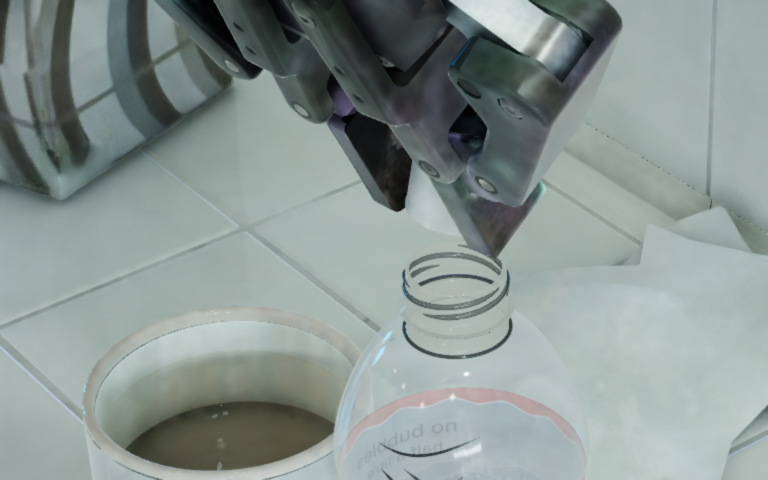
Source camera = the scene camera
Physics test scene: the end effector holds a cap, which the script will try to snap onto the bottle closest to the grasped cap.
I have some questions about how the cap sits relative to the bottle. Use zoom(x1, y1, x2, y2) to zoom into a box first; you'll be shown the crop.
zoom(350, 170, 550, 370)
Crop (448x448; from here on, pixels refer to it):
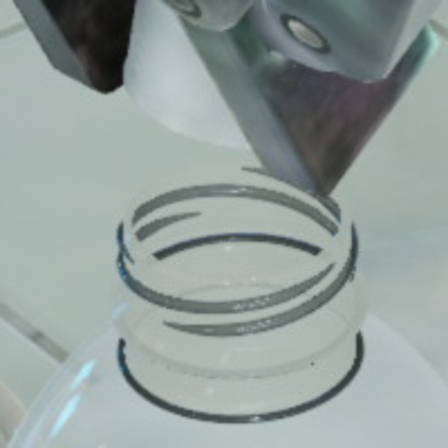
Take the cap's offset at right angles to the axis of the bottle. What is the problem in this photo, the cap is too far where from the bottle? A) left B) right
B
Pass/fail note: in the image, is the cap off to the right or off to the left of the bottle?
Off to the right
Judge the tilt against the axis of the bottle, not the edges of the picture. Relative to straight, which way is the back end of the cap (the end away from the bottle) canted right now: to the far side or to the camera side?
Far side
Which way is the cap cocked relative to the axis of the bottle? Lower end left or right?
Left
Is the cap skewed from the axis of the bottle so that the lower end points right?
No
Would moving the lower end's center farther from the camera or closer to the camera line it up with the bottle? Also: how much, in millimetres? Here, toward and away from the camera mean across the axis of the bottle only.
Closer, 4.3 mm
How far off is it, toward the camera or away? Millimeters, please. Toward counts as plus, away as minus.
-4.3 mm
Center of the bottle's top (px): [236, 217]
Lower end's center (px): [245, 92]
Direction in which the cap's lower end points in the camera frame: [-0.12, 0.88, 0.47]
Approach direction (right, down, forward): [0.04, 0.84, 0.54]
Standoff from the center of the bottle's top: 12.7 mm
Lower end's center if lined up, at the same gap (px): [233, 115]
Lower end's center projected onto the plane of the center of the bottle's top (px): [248, 194]
